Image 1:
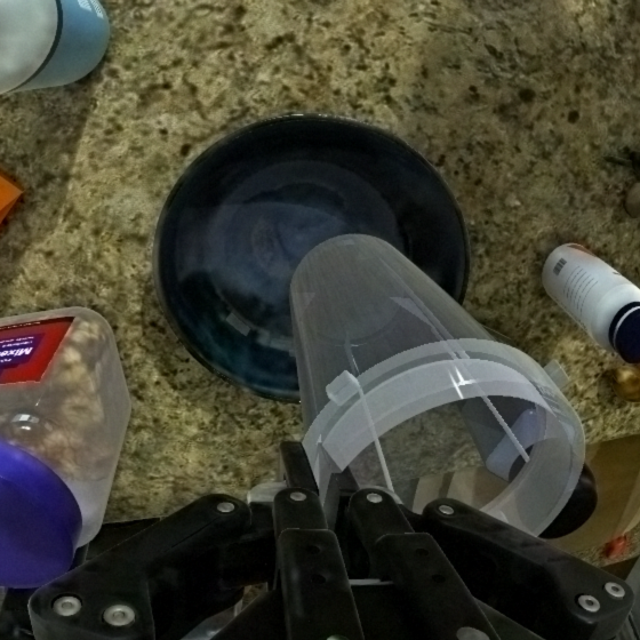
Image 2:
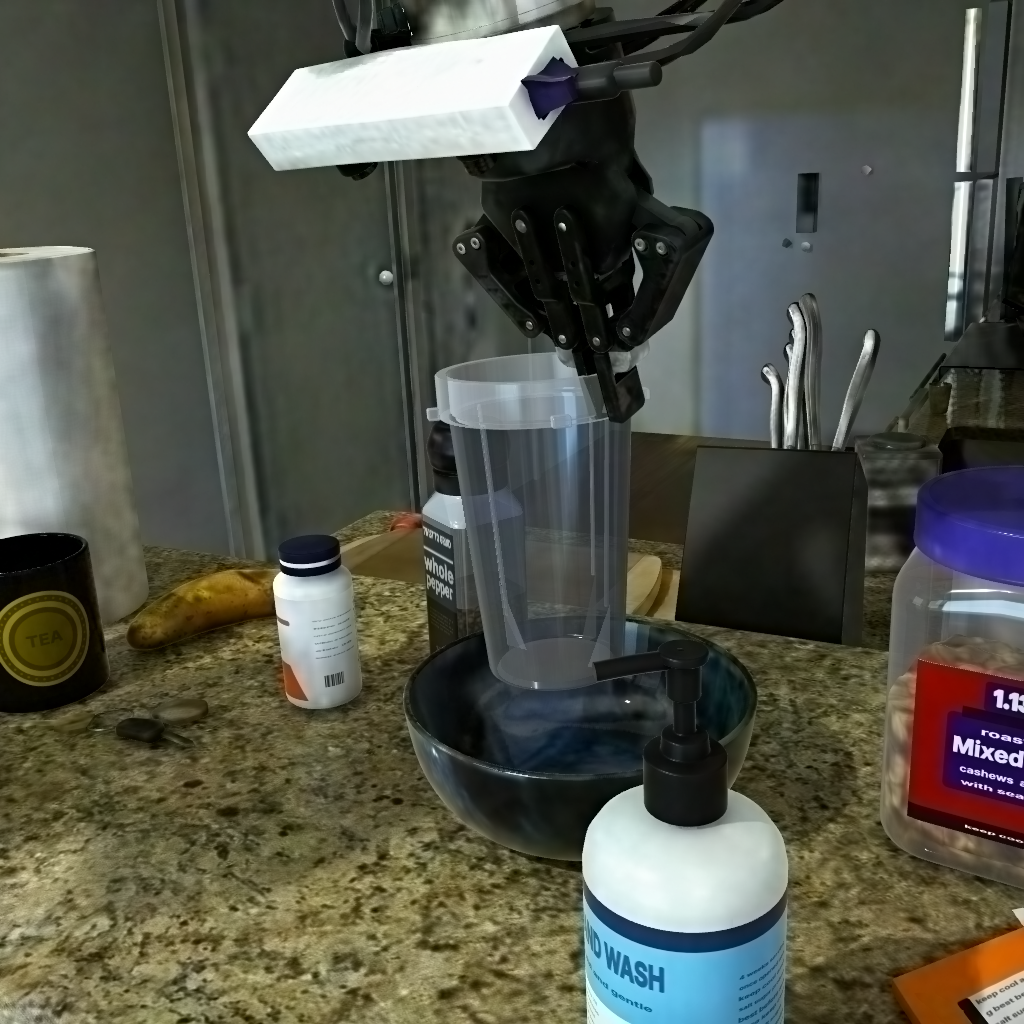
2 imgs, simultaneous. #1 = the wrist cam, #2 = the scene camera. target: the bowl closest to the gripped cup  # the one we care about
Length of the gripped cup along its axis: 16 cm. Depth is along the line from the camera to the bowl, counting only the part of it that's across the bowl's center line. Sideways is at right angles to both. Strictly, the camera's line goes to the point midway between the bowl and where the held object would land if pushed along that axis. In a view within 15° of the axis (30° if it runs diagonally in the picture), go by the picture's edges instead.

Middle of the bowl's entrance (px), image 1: x=318, y=275
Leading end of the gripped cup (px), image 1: x=351, y=291
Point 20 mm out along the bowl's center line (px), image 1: x=323, y=289
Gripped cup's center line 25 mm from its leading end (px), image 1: x=362, y=312
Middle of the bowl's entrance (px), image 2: x=577, y=685
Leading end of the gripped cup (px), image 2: x=556, y=664
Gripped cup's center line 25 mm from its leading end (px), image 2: x=554, y=620
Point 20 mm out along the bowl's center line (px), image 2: x=575, y=650
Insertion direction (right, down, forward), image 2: [0.05, 0.95, 0.31]
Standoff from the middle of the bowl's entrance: 3.8 mm
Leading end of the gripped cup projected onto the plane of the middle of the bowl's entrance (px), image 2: x=557, y=670
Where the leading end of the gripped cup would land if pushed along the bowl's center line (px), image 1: x=349, y=289

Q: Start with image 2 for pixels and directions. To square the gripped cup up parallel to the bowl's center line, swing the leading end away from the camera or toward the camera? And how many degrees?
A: 2° away

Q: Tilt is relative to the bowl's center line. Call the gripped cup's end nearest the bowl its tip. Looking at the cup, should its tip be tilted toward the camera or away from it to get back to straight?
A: away

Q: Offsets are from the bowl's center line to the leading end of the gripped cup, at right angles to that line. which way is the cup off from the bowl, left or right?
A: left

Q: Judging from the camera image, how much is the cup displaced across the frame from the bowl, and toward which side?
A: 10.2 mm toward the left

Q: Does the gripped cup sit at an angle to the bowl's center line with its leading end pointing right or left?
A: Right

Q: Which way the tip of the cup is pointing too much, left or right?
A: It points too much to the right.

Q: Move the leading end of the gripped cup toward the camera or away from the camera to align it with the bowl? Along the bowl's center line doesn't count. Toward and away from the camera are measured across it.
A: Toward

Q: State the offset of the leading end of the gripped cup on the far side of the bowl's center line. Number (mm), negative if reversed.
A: 18.2
